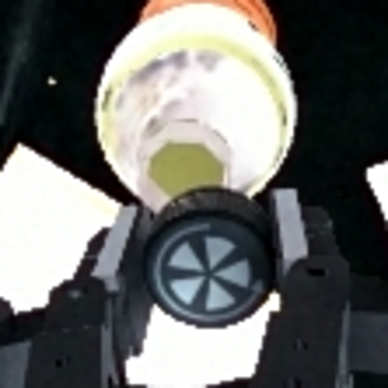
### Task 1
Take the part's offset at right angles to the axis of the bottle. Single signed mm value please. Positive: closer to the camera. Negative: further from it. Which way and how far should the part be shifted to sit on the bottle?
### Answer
11.7
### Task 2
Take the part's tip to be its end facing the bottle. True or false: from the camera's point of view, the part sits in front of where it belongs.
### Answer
False
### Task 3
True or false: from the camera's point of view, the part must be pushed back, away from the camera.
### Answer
False
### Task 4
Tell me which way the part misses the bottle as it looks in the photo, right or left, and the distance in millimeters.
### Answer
Right, 8.7 millimeters
